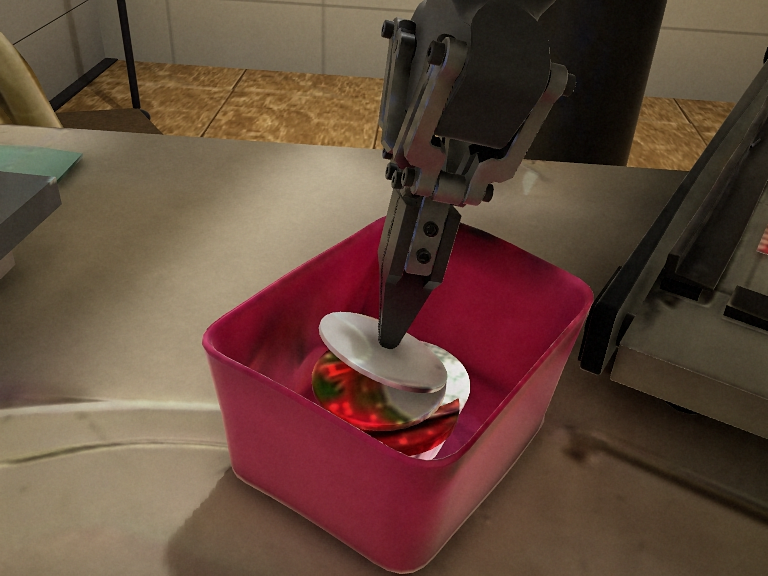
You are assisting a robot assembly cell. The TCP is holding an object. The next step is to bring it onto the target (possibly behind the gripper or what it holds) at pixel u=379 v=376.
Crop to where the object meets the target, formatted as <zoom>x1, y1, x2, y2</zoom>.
<zoom>240, 240, 530, 530</zoom>
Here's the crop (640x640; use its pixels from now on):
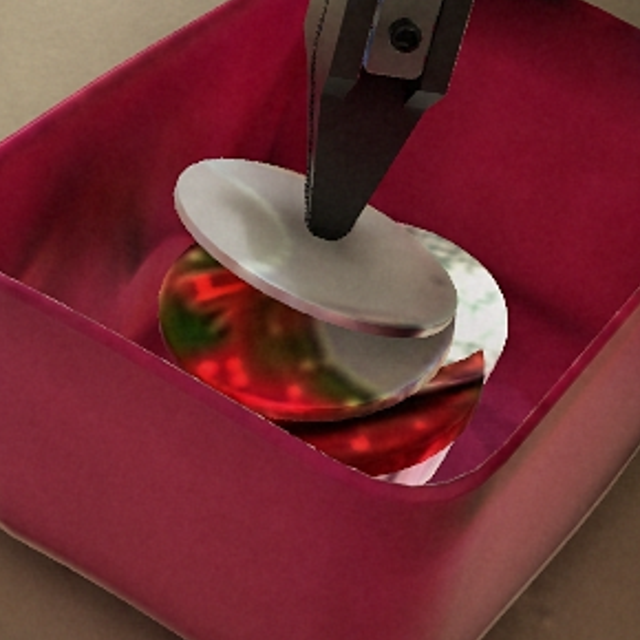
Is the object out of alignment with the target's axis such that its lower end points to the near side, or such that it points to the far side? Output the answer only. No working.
Near side
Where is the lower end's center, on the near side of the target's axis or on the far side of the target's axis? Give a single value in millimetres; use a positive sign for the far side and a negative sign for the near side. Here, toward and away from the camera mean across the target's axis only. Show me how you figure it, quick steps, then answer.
Lower end at [314, 249], target at [307, 301]
Gap along the axis ≈ 12.2 mm
Pushed straight on, it lands at [311, 302]
Its miss has a component of 1.0 px to the near side
Scale that way ≈ 3.74 px/mm
Offset = 1.0 / 3.74 = 0.3 mm
=> -0.3
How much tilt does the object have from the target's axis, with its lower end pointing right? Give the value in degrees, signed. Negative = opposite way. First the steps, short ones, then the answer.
Lower end at [314, 249]
10 mm back along its center line: [338, 200]
If it were straight, that would be at [317, 203]
The difference has a component of 21.0 px right
At about 5.86 px/mm, that's 21.0 / 5.86 = 3.6 mm
Its top leans asin(3.6 / 10) = 21° that way, so its lower end points left
=> -21
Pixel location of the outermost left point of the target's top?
[157, 293]
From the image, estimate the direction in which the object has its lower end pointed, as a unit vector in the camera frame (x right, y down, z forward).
[-0.41, 0.86, 0.31]
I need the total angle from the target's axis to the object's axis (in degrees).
26 degrees
